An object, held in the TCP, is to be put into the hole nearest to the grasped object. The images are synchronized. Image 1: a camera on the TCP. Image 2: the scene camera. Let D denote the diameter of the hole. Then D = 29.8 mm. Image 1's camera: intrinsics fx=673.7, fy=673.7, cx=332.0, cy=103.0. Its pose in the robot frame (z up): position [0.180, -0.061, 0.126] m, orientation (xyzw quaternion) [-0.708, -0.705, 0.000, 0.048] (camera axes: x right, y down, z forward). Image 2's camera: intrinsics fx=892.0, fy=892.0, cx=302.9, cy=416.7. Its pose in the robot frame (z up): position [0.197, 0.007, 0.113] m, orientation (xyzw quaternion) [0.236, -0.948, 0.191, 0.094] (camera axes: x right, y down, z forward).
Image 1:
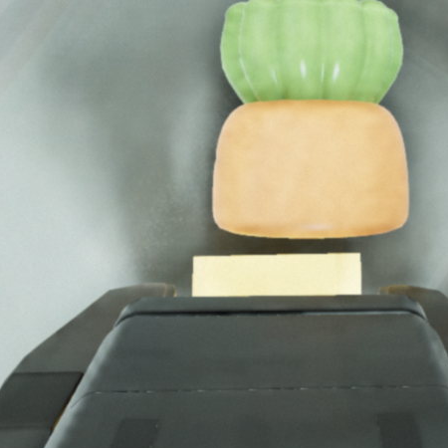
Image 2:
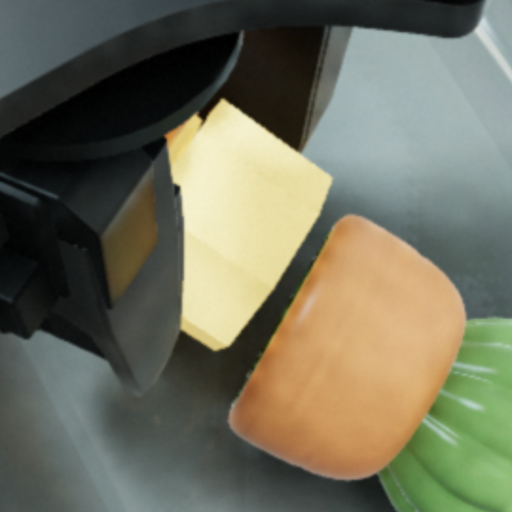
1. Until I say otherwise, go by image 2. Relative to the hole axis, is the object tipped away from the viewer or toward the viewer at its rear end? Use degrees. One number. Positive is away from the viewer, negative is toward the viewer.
-8
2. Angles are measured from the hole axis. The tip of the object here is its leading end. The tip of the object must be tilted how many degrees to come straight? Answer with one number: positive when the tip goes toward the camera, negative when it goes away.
+8°
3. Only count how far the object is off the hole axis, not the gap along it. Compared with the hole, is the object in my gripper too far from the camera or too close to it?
It's too far from the camera.
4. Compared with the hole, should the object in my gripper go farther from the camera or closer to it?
It should go closer to the camera.
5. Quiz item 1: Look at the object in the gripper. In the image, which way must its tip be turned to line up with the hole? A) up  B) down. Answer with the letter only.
A
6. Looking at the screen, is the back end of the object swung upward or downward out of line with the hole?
upward
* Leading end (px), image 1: (276, 254)
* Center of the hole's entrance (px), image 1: (311, 227)
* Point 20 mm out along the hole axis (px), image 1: (311, 337)
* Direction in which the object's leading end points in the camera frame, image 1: [-0.03, -0.98, 0.22]
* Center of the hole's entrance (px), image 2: (282, 317)
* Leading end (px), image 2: (272, 267)
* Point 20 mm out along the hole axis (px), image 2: (160, 248)
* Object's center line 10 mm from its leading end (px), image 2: (215, 229)
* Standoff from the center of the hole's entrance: 4.8 mm
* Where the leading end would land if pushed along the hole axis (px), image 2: (301, 283)
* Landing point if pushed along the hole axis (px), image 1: (276, 227)
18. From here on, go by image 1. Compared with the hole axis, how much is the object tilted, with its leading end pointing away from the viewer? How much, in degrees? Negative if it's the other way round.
8
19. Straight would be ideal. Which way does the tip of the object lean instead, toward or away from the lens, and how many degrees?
Away from the lens, 8°
